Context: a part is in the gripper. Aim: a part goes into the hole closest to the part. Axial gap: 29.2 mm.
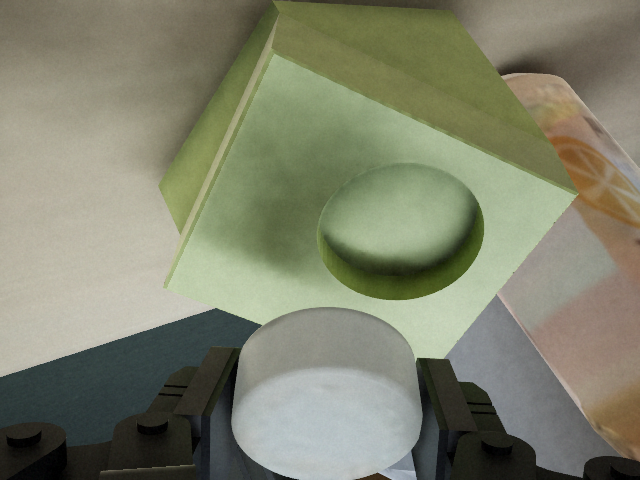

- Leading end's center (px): (326, 367)
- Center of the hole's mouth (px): (399, 236)
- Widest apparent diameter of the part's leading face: 176 px
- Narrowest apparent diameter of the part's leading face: 116 px
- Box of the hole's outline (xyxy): [317, 163, 484, 300]
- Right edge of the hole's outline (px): (484, 232)
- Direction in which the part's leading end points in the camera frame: [0.00, -0.64, 0.77]
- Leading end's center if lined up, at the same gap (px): (409, 316)
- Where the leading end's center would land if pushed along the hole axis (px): (328, 284)
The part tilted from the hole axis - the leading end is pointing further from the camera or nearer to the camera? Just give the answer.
Nearer
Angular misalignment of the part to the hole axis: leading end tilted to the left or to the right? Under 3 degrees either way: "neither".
neither
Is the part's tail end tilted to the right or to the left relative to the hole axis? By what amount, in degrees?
1 degree right
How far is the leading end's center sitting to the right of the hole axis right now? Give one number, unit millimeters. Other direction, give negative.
-18.2
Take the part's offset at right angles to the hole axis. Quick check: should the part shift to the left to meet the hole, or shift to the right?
It should shift to the right.
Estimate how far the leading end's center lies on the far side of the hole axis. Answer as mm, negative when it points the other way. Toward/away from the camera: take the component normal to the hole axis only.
14.1
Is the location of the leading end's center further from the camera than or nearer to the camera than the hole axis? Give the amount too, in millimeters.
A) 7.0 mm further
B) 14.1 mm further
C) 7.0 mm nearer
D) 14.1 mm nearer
B
